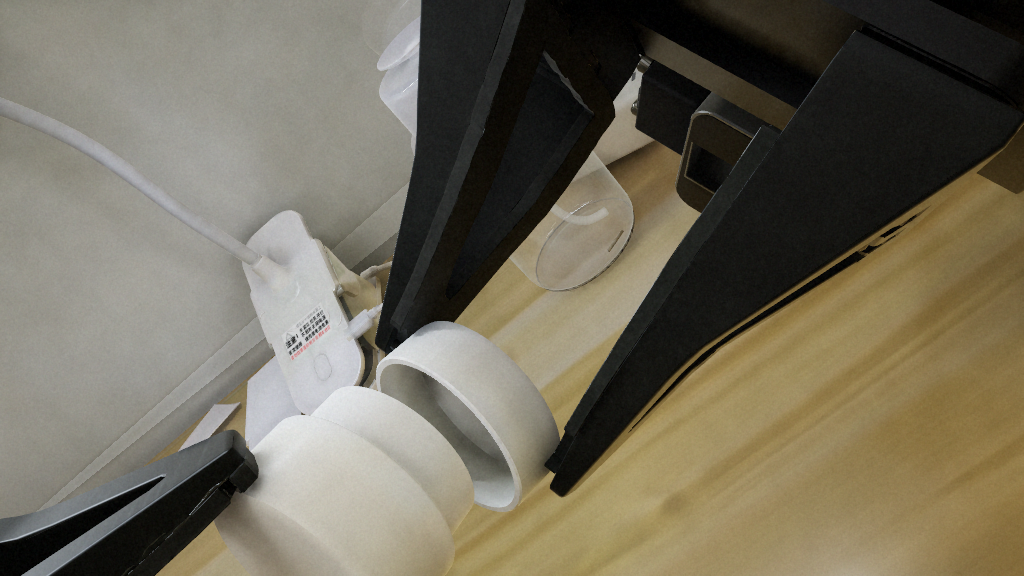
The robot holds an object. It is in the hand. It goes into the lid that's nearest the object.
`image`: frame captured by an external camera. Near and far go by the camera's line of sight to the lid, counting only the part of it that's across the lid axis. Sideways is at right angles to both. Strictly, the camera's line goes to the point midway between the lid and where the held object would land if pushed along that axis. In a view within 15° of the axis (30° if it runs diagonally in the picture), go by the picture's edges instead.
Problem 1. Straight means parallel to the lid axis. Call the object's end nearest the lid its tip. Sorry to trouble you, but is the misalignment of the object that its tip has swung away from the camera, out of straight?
Yes
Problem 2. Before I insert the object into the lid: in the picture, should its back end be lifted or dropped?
Lifted
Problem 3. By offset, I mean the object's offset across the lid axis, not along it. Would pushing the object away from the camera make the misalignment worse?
No
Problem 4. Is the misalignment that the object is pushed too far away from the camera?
No
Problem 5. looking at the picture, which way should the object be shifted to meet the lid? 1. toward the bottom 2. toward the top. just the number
1
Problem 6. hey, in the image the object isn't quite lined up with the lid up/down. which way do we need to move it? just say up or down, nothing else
down
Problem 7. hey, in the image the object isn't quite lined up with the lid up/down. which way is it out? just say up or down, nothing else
up
